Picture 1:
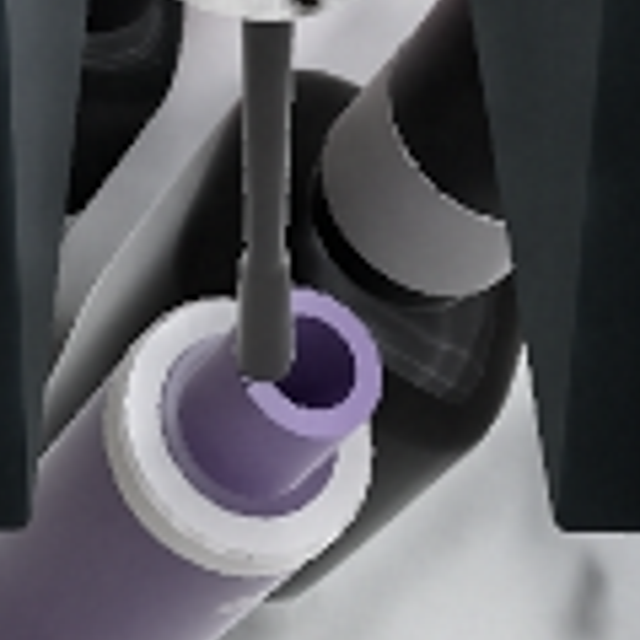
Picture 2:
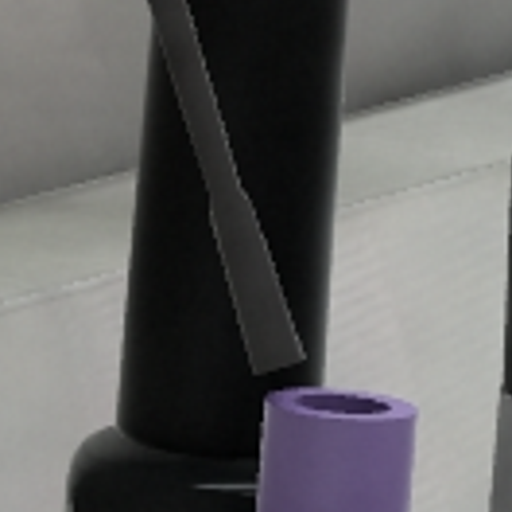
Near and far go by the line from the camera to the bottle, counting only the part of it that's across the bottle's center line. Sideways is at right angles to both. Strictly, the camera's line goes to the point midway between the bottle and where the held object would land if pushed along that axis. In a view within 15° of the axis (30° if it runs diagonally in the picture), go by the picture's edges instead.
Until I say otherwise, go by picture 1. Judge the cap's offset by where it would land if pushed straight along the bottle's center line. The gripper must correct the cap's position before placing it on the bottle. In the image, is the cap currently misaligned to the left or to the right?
To the left
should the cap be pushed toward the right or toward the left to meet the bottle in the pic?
toward the right
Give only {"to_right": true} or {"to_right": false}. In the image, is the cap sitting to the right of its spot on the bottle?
{"to_right": false}
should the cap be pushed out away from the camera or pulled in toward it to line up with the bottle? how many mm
pushed out away from the camera, 4.1 mm
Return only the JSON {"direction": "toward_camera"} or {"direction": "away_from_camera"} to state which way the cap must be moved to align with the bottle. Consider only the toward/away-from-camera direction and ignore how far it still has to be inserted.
{"direction": "away_from_camera"}
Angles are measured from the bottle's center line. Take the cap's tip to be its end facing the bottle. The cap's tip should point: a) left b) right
a
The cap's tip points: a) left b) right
b
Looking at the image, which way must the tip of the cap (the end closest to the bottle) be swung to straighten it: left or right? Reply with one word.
left
